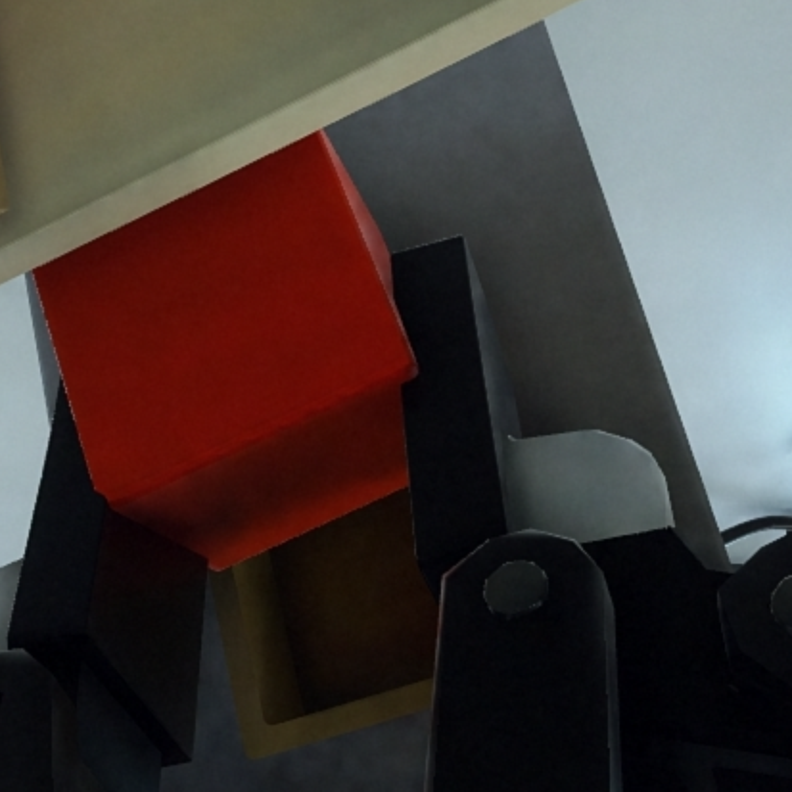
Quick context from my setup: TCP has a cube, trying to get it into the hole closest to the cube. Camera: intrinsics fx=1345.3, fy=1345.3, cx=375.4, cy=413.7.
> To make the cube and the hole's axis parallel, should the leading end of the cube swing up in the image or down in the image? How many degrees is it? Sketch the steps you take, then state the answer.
Leading end at [298, 393]
20 mm back along its center line: [233, 320]
If it were straight, that would be at [239, 326]
The difference has a component of 5.9 px up in the image
At about 10.01 px/mm, that's 5.9 / 10.01 = 0.6 mm
Its rear end leans asin(0.6 / 20) = 2° that way, so its leading end points down in the image
Final answer: Up, 2°
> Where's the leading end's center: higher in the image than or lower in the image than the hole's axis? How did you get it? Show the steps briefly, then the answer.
Leading end at [298, 393], hole at [369, 540]
Gap along the axis ≈ 5.1 mm
Pushed straight in, it lands at [311, 408]
Its miss has a component of 136.1 px up in the image
Scale that way ≈ 8.94 px/mm
Offset = 136.1 / 8.94 = 15.2 mm
Final answer: Higher
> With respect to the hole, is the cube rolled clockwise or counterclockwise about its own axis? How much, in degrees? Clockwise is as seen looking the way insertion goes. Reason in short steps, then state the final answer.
Across its leading end, its midline runs from [175, 448] to [424, 336]
Matched to the hole, that would run from [171, 434] to [429, 350]
So it's rolled about 7° counterclockwise
Final answer: Counterclockwise, 7°
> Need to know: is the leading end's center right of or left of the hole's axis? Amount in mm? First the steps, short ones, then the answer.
Leading end at [298, 393], hole at [369, 540]
Gap along the axis ≈ 5.1 mm
Pushed straight in, it lands at [311, 408]
Its miss has a component of 59.4 px left
Scale that way ≈ 8.99 px/mm
Offset = 59.4 / 8.99 = 6.6 mm
Final answer: Left, 6.6 mm
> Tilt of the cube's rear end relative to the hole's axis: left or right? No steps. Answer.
Left
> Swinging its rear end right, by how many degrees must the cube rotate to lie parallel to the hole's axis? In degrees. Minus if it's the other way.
2
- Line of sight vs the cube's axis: 27°
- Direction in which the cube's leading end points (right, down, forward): [0.25, 0.32, 0.91]
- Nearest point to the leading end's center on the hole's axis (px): [358, 530]
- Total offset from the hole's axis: 16.6 mm
